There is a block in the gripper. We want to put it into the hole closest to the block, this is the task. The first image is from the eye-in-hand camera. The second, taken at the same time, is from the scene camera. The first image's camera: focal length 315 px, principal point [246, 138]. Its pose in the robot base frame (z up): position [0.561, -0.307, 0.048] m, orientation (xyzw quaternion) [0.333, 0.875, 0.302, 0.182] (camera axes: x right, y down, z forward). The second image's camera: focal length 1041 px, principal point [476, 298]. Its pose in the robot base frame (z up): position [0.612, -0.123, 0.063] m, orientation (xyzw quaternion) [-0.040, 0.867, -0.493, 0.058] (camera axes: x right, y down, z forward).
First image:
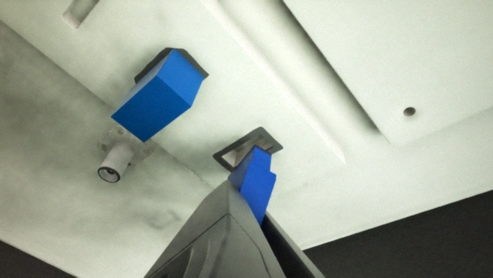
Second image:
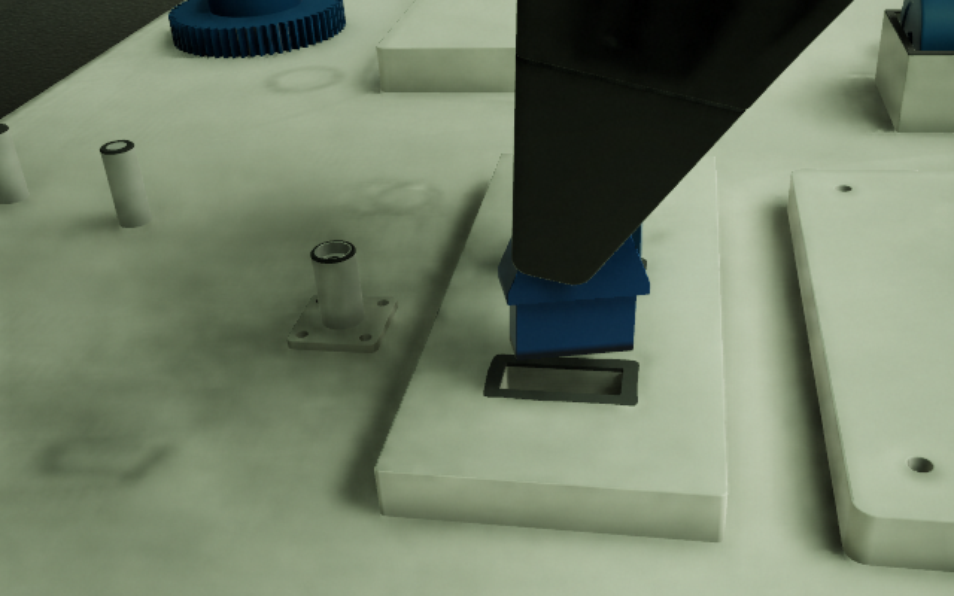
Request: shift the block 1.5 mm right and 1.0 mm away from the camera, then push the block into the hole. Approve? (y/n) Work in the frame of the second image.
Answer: No. That move goes the wrong way. Swing the block's rear end 2° left and 3° towards the camera, pivoting on its leading end. Twist it 18° clockwise, as seen from its rear end. Shift the block 1.5 mm left and 1.0 mm away from the camera. Then slide it straight in.
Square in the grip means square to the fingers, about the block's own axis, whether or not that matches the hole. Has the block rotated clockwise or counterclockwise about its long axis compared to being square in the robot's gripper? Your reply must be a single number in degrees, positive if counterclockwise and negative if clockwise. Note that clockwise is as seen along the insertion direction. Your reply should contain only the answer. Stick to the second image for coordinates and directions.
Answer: 13
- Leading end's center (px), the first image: [248, 165]
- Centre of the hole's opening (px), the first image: [246, 152]
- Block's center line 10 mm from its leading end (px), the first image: [245, 187]
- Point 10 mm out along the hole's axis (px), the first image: [242, 172]
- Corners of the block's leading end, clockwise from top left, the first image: [255, 144], [271, 153], [243, 185], [227, 177]
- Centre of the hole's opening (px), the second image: [561, 378]
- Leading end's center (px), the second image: [570, 344]
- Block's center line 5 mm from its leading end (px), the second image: [571, 316]
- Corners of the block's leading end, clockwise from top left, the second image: [509, 339], [622, 329], [633, 350], [516, 360]
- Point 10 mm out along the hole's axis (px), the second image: [560, 325]
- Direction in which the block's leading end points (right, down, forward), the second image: [0.02, 0.89, 0.47]
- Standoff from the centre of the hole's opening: 7.0 mm
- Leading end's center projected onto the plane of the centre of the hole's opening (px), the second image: [571, 382]
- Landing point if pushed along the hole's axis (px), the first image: [251, 151]
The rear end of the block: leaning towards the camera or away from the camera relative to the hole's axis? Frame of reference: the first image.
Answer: Towards
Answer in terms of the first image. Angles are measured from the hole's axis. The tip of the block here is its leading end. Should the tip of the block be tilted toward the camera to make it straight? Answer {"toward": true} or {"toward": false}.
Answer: {"toward": true}
